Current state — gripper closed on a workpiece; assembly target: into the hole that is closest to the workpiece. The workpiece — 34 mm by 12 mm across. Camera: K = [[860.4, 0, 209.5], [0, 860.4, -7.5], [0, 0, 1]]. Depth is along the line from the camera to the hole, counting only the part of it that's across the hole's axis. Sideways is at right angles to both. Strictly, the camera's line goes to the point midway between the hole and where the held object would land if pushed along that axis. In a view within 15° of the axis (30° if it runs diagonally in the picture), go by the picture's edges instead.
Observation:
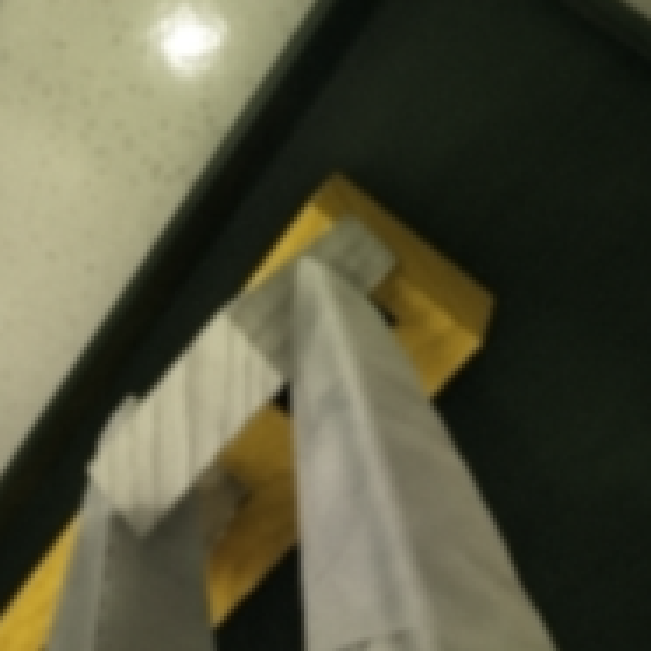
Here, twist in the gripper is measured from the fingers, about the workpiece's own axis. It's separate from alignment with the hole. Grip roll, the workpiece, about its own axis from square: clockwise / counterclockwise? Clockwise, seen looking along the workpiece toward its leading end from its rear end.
counterclockwise
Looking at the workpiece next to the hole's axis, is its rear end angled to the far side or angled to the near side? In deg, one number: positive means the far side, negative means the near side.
-8
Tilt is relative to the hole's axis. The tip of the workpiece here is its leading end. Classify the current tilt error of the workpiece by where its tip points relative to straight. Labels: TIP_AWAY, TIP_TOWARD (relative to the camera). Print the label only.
TIP_AWAY
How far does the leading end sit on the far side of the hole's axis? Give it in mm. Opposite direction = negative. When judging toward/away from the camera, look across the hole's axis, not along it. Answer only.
-16.0
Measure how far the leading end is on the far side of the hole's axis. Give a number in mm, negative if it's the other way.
-16.0
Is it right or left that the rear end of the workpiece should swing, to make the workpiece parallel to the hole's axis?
right
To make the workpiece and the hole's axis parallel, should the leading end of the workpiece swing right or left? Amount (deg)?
left, 5°
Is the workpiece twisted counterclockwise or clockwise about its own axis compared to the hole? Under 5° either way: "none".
none
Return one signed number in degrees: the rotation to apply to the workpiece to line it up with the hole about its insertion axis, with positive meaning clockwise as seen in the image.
-3
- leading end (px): (319, 295)
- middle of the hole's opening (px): (321, 356)
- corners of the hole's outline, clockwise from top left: (340, 272), (401, 322), (303, 435), (249, 386)
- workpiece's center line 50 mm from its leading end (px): (199, 409)
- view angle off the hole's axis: 38°
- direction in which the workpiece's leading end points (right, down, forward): [0.45, 0.00, 0.89]
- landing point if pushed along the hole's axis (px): (330, 280)
